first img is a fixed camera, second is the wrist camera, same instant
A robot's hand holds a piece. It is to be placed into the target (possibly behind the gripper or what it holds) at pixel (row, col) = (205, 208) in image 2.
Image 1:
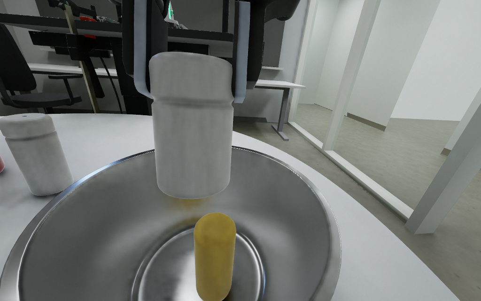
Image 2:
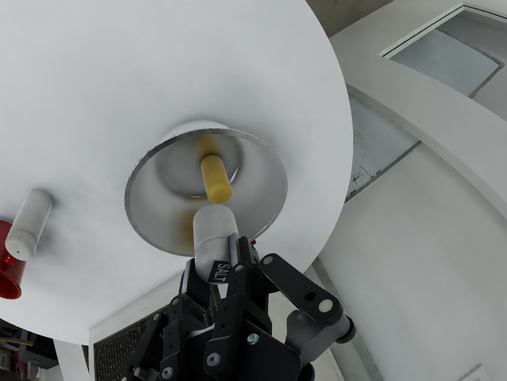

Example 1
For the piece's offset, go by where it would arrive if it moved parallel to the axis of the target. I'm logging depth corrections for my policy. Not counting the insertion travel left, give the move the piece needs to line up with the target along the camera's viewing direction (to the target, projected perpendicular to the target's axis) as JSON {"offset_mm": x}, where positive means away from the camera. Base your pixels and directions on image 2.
{"offset_mm": -7.0}
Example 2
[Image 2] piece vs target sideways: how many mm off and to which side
1.4 mm, right
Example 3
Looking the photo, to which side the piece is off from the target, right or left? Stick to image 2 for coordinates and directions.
Right
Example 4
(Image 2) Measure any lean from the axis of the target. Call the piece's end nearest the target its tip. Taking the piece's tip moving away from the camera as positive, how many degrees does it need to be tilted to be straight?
-7°
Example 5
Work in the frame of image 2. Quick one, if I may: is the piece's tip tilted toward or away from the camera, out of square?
Away
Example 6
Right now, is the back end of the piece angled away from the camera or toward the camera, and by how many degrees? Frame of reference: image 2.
Toward the camera, 7 degrees
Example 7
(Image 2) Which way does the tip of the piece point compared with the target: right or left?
Right
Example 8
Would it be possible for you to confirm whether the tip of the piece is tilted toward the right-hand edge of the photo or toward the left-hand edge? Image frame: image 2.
It is tilted toward the right-hand edge.
